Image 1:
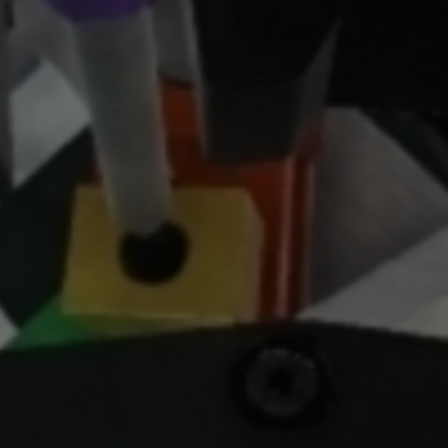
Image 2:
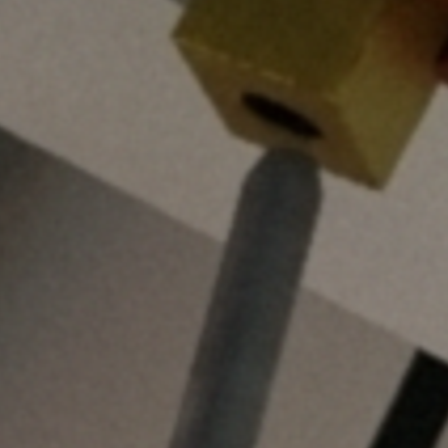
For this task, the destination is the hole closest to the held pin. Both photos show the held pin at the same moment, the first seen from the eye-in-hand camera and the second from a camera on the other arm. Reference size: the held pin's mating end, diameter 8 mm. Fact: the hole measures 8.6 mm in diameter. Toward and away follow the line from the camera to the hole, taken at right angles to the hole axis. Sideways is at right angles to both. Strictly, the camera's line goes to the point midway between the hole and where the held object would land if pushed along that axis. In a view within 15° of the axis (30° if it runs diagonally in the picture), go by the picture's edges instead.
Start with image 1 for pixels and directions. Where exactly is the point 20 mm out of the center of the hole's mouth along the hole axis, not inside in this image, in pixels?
x=113, y=202

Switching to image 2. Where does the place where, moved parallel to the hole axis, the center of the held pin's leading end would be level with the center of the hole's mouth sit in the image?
x=308, y=125

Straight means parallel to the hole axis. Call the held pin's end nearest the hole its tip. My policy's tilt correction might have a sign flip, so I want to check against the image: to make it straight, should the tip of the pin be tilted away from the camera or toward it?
The tip should be tilted away from the camera.

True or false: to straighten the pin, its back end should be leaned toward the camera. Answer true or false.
true

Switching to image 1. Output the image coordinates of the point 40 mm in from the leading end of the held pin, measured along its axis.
x=112, y=41

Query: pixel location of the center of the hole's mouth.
x=153, y=250

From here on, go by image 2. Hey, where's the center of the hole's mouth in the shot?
x=280, y=118

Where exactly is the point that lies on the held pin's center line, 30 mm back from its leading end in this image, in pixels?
x=219, y=422

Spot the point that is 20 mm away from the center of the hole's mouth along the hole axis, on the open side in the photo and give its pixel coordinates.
x=194, y=277

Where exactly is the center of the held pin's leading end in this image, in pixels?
x=293, y=153

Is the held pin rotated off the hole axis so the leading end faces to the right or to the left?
Left

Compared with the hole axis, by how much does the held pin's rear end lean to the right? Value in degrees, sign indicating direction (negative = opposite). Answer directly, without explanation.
11.3

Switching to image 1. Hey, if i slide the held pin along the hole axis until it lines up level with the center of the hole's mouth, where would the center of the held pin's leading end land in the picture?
x=149, y=226

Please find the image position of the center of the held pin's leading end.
x=142, y=217

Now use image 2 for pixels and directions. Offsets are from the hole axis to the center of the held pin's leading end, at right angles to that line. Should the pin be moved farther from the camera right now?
Yes

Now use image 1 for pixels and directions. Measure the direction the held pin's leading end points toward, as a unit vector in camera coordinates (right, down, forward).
[0.10, 0.43, 0.89]

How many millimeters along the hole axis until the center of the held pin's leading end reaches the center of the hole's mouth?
3.5 mm
